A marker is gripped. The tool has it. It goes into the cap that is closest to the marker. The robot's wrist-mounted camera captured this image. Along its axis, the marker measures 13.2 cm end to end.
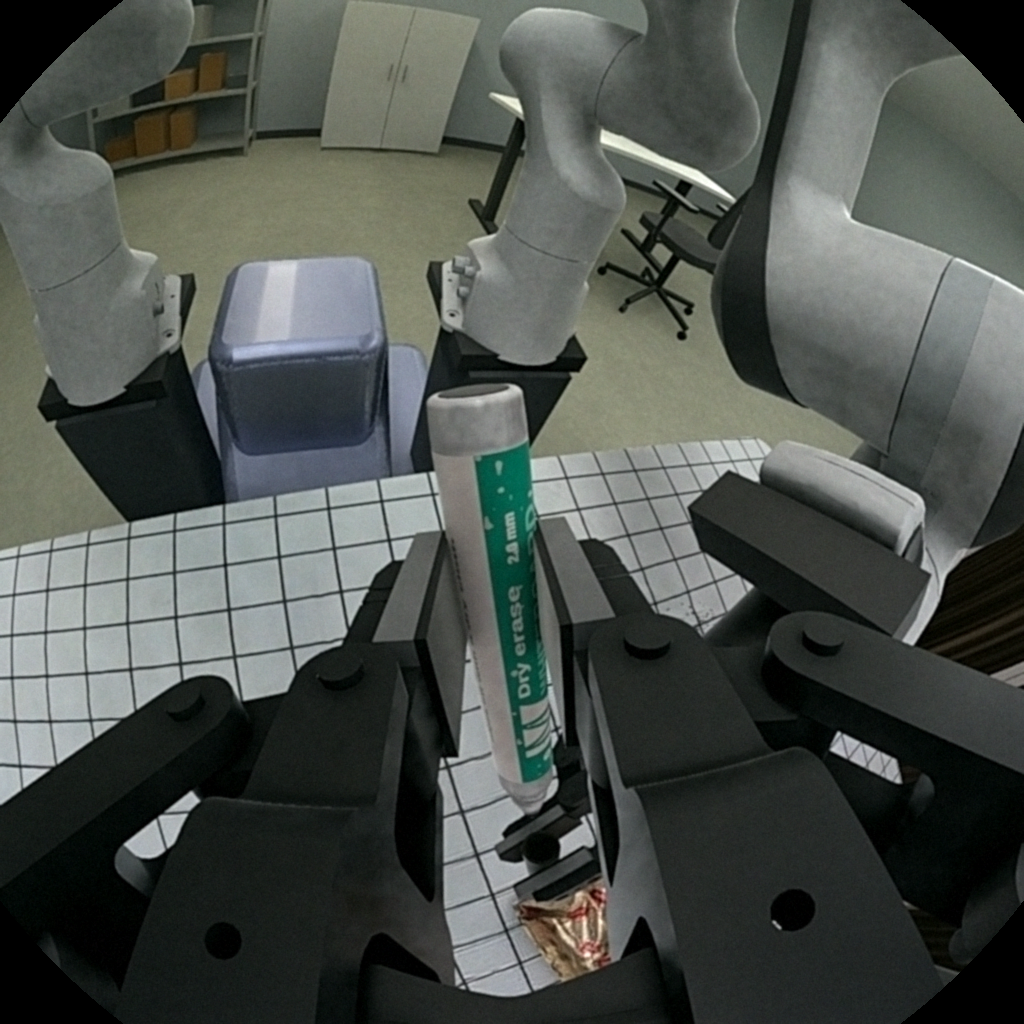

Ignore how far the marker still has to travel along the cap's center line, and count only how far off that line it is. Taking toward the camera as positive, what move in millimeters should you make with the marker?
-3 mm
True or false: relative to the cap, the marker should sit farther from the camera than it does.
True
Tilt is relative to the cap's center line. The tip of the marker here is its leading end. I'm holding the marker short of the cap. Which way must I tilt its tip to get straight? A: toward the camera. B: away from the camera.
B
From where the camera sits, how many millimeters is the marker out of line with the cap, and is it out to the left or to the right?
2 mm, to the left
